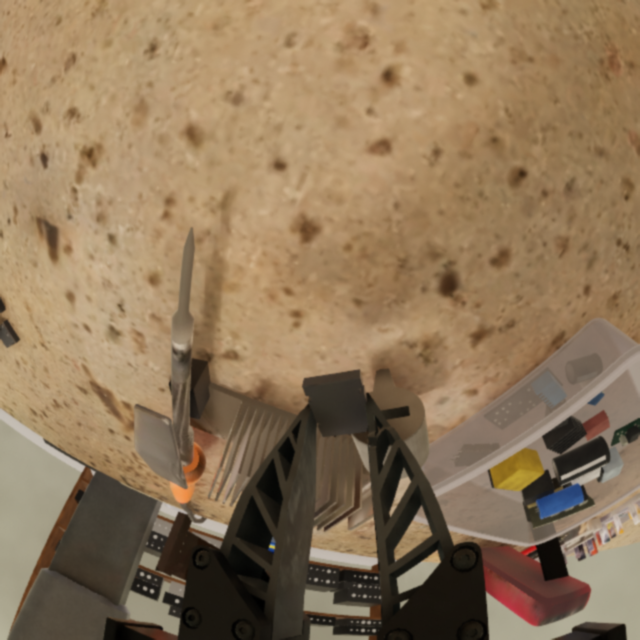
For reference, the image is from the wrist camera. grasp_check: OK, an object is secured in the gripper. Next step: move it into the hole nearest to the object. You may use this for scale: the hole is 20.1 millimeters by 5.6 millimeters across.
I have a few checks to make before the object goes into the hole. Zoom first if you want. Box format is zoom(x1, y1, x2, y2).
zoom(270, 350, 470, 550)
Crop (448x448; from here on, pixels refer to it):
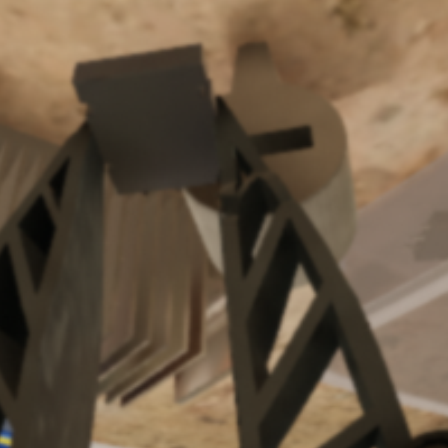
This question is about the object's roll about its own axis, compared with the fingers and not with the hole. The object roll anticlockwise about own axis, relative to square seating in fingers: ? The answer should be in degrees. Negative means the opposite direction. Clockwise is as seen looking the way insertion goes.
0
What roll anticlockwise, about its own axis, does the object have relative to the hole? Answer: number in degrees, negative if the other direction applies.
1
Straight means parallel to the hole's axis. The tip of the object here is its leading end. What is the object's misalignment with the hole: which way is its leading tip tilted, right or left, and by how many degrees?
Left, 3 degrees
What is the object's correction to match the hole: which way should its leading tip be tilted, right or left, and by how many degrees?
Right, 3 degrees
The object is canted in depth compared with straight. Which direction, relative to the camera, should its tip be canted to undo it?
Away from the camera
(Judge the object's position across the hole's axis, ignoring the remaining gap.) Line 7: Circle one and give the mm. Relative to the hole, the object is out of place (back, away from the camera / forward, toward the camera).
Forward, toward the camera, 11 mm
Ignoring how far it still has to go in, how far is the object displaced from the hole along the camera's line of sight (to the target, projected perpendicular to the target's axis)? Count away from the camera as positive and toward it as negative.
-11 mm
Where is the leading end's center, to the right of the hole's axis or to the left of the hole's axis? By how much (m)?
left, 0.016 m
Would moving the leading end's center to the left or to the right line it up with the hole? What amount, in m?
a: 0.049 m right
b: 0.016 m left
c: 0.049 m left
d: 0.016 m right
d
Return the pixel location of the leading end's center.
(177, 190)
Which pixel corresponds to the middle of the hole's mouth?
(259, 145)
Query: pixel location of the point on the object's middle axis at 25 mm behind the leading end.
(141, 80)
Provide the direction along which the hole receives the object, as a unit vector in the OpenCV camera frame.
[0.30, 0.81, 0.50]
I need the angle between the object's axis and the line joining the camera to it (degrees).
44 deg
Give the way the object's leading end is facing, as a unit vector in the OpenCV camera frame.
[0.26, 0.86, 0.43]
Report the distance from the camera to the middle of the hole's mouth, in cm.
14.2 cm
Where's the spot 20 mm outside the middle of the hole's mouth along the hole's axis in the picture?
(239, 71)
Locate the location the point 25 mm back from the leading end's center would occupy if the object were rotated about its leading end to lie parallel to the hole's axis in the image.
(136, 91)
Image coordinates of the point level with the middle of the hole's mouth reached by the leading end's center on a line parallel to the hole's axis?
(189, 218)
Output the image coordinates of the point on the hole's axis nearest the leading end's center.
(251, 115)
